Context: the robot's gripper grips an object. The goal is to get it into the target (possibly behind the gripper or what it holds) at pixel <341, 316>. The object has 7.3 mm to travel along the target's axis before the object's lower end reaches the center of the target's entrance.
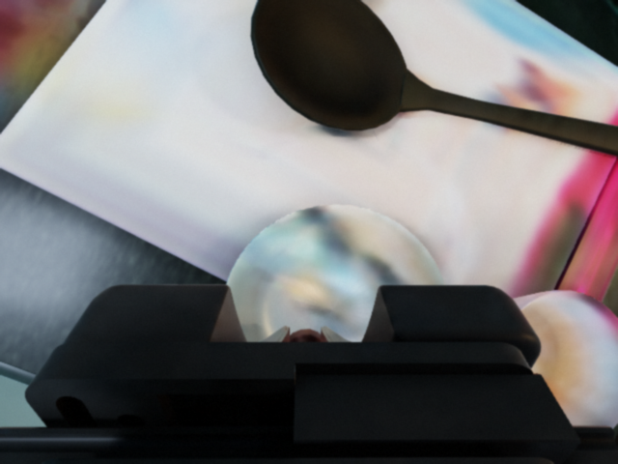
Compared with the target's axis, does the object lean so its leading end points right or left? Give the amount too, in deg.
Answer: 1° right
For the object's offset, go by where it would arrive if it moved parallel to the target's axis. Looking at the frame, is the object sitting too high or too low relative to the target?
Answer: Too low
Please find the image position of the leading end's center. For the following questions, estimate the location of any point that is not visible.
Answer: [304, 350]
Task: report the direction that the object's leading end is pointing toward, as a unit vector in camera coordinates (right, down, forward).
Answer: [-0.14, -0.03, 0.99]
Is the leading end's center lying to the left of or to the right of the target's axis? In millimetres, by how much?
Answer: 20 mm left
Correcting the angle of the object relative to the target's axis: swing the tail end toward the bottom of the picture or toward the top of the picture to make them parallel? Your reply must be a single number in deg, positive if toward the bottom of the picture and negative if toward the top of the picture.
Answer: -5
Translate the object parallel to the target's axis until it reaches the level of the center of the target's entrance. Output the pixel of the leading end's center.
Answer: [302, 345]
